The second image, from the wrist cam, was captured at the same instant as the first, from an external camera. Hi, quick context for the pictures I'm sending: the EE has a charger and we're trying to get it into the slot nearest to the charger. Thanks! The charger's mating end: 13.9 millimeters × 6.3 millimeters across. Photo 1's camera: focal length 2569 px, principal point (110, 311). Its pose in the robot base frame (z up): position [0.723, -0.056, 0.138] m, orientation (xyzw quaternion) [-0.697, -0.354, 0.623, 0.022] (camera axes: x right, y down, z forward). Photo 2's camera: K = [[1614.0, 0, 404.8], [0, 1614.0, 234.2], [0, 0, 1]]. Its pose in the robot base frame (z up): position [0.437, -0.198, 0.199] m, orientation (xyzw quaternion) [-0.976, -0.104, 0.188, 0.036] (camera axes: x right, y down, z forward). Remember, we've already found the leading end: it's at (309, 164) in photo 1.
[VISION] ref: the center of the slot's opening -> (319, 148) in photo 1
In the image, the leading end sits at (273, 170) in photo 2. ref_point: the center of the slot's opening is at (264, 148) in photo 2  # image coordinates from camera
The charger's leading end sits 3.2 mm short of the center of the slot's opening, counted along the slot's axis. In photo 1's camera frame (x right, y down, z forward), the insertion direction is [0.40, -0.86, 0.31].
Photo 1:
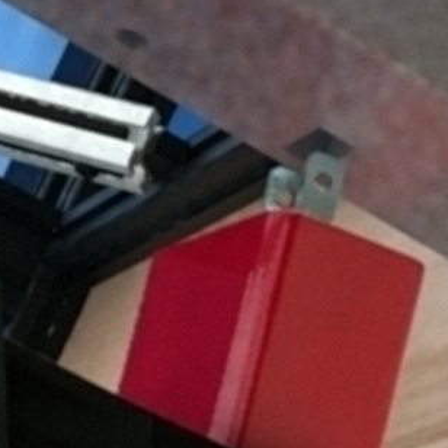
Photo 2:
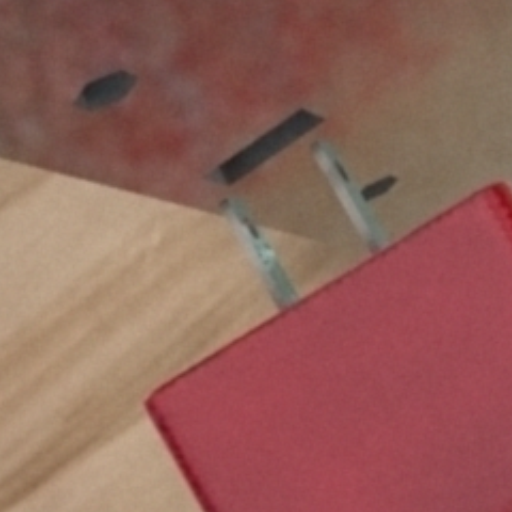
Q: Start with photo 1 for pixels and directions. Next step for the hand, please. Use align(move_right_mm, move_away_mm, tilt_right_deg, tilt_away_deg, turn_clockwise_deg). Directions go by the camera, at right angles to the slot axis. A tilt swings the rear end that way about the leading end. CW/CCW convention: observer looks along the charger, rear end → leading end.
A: align(0.5, 0.0, -9, -4, -4)
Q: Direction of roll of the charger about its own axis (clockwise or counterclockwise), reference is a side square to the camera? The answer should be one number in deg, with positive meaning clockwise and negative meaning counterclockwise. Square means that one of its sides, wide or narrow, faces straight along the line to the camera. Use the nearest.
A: +24.0
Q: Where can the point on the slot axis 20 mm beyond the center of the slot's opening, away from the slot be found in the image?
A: (271, 257)
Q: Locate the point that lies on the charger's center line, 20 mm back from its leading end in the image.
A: (279, 282)
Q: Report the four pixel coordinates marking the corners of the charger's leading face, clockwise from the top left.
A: (272, 165), (312, 149), (347, 163), (305, 179)
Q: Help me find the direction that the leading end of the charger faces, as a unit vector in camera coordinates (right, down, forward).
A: [0.25, -0.93, 0.25]
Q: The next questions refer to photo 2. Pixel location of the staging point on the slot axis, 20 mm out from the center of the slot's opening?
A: (341, 293)
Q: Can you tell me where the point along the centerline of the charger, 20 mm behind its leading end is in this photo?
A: (359, 319)
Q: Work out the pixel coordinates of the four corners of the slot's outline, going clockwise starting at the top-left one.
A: (200, 178), (301, 108), (326, 119), (228, 186)
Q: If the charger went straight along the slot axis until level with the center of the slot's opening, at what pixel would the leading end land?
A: (261, 148)
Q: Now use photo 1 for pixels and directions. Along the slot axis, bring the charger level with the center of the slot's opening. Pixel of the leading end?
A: (316, 147)
